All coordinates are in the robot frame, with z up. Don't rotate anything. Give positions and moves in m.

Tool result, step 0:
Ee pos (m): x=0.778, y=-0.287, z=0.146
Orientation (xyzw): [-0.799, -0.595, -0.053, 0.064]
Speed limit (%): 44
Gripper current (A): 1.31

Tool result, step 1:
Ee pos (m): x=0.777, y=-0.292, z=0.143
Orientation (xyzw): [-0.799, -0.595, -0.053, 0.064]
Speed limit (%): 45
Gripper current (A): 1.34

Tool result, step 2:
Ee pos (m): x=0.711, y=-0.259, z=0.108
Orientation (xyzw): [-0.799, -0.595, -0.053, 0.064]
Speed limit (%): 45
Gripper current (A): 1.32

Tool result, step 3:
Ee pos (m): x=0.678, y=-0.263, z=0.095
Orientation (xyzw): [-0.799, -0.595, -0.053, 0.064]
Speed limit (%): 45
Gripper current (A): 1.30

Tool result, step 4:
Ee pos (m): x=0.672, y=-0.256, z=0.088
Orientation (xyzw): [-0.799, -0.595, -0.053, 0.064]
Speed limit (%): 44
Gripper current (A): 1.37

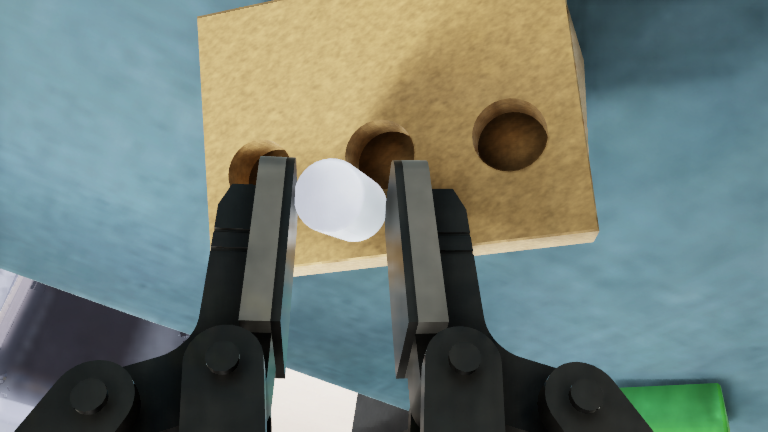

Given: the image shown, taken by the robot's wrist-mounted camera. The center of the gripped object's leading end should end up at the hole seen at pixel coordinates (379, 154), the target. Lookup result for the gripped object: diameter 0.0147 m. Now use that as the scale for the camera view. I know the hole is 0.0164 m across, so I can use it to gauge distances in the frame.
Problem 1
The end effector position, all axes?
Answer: x=0.672, y=-0.256, z=0.088
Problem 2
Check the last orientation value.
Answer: [-0.799, -0.595, -0.053, 0.064]
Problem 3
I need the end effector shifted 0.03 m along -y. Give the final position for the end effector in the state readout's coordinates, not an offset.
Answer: x=0.672, y=-0.286, z=0.088
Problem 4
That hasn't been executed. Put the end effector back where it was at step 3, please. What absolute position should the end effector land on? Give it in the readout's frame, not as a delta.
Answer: x=0.678, y=-0.263, z=0.095
